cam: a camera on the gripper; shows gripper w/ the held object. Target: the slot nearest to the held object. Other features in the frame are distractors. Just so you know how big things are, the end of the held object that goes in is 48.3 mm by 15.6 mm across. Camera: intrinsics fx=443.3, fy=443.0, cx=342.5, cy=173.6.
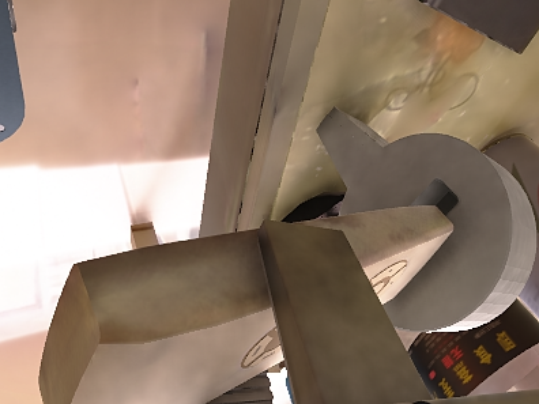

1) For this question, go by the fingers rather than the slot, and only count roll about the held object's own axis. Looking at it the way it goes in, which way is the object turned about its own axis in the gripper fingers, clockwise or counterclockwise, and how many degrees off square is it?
2° clockwise
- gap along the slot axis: 6.5 mm

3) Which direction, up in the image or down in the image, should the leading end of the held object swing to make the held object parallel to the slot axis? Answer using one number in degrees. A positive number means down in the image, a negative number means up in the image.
+17

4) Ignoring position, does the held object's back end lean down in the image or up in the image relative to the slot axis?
down
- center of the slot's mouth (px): [411, 227]
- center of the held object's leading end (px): [414, 253]
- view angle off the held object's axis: 34 deg

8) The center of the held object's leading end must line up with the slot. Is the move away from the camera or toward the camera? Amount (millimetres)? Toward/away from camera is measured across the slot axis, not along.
away, 8.3 mm

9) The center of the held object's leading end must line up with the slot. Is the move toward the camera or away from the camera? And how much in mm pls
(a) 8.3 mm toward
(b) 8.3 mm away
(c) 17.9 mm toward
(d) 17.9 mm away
b
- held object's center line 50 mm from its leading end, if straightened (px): [338, 237]
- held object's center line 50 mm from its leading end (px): [335, 281]
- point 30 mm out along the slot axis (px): [372, 215]
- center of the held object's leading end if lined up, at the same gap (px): [403, 224]
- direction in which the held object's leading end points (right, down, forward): [0.66, -0.05, 0.75]
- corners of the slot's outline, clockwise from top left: [437, 175], [460, 200], [386, 277], [367, 251]

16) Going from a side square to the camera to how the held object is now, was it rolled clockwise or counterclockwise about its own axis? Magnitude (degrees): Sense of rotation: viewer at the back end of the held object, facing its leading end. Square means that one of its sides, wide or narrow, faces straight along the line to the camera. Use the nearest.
counterclockwise, 25 deg
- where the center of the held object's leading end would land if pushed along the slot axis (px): [421, 254]

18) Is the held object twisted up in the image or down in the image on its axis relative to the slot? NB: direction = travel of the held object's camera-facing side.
down
